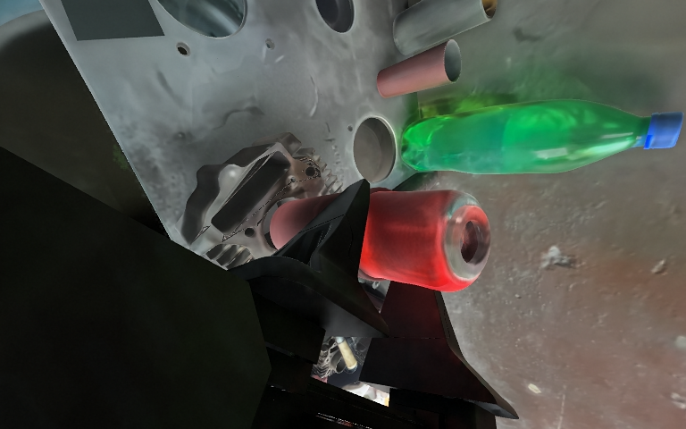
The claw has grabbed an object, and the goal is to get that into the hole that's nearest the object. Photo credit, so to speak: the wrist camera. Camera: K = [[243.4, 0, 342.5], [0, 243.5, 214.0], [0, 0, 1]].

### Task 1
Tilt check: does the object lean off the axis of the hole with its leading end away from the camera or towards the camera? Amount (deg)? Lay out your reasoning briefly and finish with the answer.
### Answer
If it were straight, the object would be seen about 33° from end-on
It's seen about 26° from end-on
Its back end leans 33 - 26 = 7° towards the camera, so its leading end points away from the camera
Answer: 7° away

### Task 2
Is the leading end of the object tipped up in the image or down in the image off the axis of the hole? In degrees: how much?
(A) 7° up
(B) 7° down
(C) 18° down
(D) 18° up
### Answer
B

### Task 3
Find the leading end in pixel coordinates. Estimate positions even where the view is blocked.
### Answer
(297, 228)

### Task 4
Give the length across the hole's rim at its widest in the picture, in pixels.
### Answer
57

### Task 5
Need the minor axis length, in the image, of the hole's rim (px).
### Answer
49

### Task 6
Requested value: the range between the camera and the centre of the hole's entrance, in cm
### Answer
21.0 cm

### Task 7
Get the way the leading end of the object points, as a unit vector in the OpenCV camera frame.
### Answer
[-0.59, 0.02, 0.80]

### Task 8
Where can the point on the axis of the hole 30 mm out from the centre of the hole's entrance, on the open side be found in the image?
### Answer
(311, 233)

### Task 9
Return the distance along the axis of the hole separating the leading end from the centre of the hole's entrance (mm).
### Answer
9.3

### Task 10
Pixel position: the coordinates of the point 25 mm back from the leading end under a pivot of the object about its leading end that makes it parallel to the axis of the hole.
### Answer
(314, 234)

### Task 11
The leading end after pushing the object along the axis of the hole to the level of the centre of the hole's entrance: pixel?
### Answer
(291, 226)

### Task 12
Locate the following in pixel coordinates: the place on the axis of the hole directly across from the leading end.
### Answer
(297, 228)
